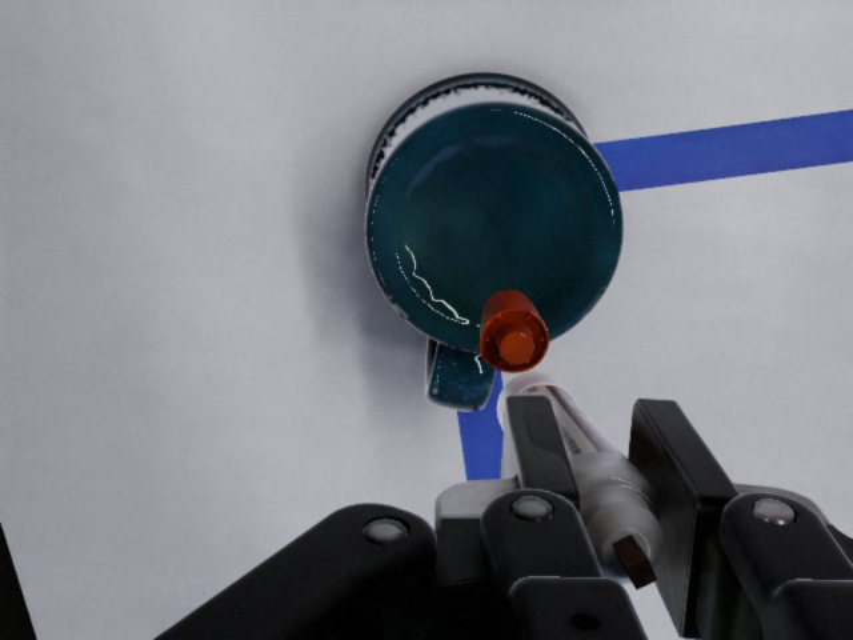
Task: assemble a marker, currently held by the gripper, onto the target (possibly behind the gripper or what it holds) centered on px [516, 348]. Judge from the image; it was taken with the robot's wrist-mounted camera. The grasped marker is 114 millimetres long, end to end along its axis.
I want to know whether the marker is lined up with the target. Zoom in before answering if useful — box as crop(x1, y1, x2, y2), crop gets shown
crop(460, 290, 620, 450)
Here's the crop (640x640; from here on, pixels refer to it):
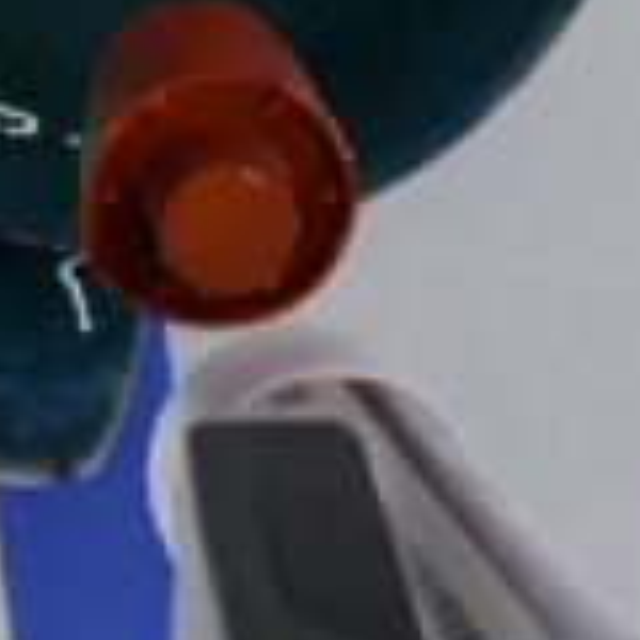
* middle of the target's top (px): (227, 231)
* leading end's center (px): (296, 471)
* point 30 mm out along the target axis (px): (273, 409)
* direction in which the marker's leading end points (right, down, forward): [-0.02, -0.10, 0.99]
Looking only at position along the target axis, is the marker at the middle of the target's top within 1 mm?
no
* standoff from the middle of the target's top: 24.9 mm
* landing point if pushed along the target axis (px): (256, 318)
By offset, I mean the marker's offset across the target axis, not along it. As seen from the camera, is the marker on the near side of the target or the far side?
far
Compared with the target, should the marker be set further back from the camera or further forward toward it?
Further forward
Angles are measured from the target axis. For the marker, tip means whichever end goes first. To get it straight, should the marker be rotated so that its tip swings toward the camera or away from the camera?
Toward the camera
